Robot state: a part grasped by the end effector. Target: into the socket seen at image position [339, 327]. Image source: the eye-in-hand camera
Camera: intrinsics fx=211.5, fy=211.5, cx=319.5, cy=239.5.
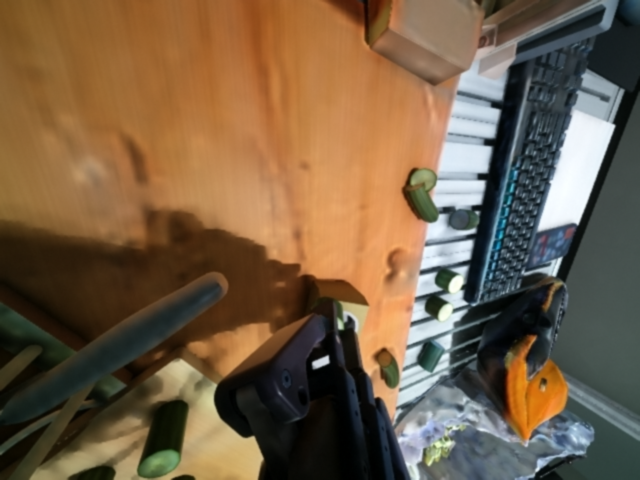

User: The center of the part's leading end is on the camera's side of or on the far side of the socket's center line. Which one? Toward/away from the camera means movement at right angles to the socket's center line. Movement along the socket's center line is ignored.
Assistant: Camera's side
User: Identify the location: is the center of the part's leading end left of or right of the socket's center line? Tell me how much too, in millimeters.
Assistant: Left, 8.1 mm
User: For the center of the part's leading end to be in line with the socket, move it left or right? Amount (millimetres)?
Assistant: Right, 8.1 mm
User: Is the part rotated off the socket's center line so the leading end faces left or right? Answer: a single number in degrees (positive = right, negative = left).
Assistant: 9
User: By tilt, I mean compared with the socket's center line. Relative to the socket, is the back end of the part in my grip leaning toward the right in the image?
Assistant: No
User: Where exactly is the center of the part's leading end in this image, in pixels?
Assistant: (326, 310)
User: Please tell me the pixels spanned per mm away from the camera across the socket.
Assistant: 0.9
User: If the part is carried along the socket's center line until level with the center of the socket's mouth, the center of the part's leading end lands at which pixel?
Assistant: (326, 308)
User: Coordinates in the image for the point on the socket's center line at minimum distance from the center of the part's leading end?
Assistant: (339, 329)
